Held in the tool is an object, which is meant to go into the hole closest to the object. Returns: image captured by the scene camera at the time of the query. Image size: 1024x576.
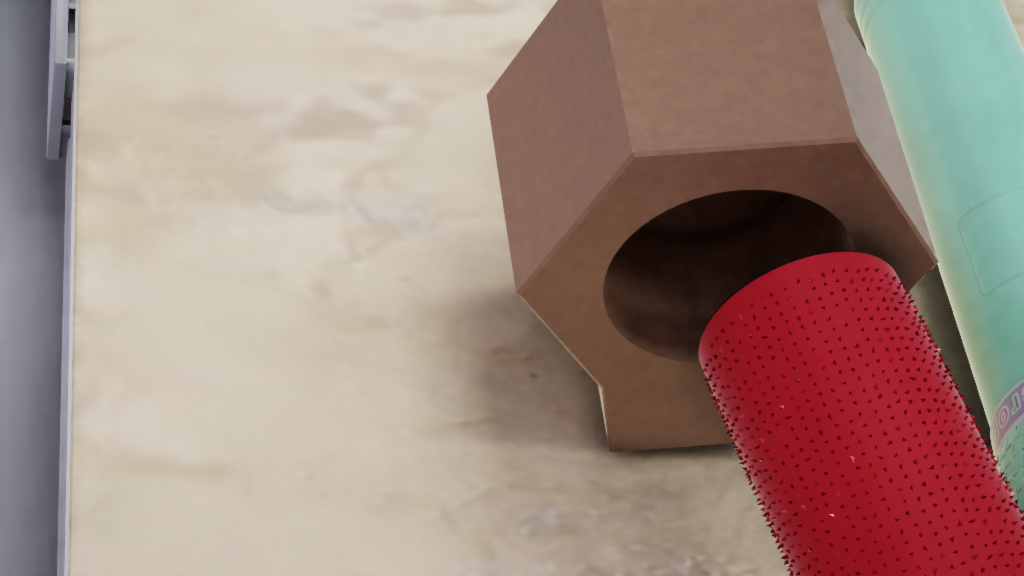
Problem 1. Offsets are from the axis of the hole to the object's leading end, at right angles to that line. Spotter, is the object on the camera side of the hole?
No

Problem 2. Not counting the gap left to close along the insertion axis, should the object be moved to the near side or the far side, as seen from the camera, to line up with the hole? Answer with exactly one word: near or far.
near

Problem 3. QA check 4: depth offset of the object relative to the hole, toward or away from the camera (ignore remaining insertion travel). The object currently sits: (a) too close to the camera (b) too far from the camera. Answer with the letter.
b

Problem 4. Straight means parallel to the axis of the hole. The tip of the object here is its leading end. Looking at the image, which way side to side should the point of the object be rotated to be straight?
Right

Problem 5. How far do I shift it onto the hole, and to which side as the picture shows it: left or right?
10.0 mm to the left

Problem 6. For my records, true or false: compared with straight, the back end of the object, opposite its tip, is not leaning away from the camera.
False

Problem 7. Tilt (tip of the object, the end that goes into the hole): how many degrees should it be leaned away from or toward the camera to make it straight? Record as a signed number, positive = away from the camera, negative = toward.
7°

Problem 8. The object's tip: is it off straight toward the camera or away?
Toward, by 7°.
